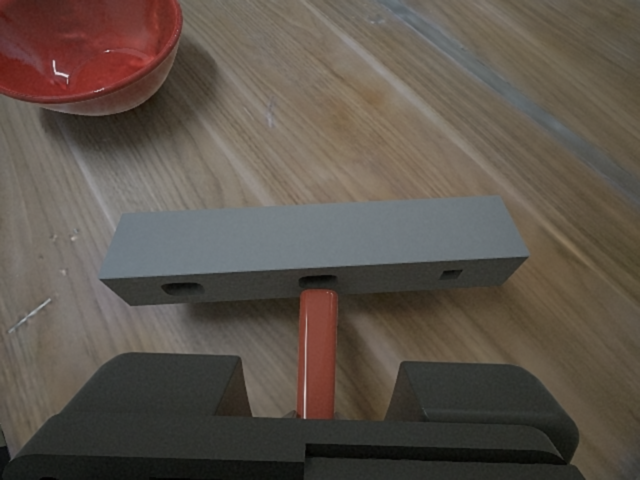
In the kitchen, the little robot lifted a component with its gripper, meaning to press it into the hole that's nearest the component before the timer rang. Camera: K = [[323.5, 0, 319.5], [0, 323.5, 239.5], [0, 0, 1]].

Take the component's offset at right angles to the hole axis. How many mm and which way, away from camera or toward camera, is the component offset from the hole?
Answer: 4.1 mm away from the camera.

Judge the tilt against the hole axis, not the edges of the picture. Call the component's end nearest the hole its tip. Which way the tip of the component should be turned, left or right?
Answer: It should be turned to the left.

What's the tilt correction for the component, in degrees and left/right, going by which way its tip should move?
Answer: 5° left

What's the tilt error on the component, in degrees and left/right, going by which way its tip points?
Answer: 5° right
